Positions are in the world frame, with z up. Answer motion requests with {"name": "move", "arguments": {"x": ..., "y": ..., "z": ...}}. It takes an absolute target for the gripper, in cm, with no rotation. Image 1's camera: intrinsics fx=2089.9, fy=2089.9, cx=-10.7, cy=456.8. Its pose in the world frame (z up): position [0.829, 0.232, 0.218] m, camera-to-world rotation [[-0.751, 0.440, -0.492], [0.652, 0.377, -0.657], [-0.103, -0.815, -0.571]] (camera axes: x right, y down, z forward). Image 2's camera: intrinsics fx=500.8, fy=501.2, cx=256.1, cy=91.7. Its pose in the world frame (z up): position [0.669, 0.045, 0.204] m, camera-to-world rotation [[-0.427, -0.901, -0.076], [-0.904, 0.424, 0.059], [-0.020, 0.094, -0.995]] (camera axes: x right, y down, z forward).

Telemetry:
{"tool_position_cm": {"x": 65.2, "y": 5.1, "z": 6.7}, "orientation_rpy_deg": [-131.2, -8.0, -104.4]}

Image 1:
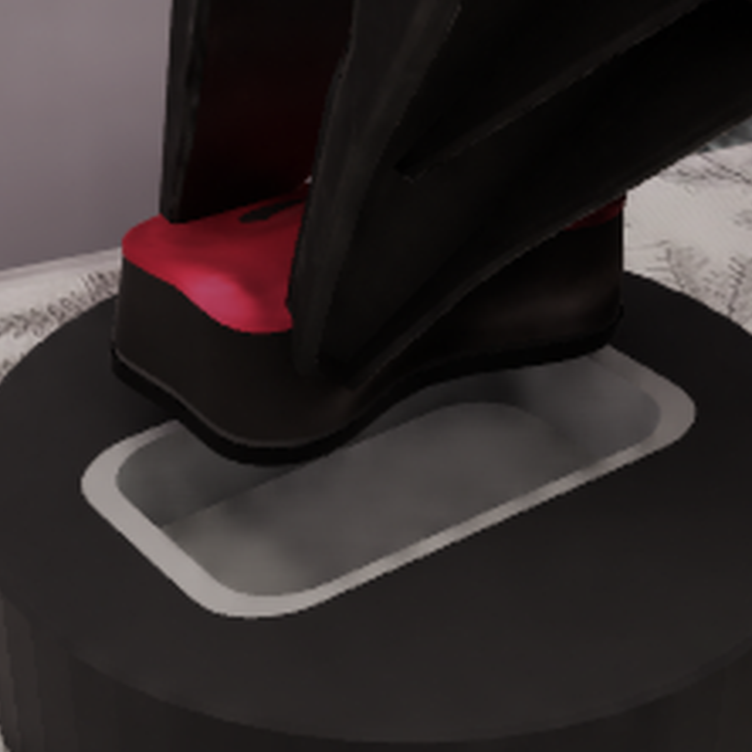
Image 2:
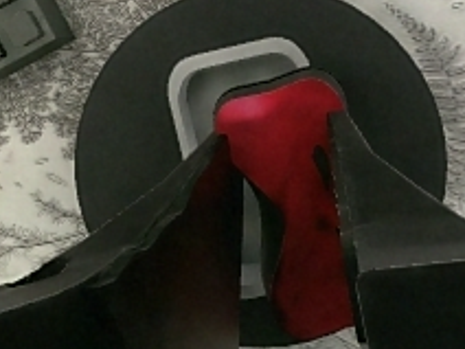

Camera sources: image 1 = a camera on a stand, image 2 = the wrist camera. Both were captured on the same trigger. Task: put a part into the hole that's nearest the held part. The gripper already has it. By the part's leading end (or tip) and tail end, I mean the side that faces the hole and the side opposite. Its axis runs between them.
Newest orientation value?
[-131.2, -8.0, -104.4]
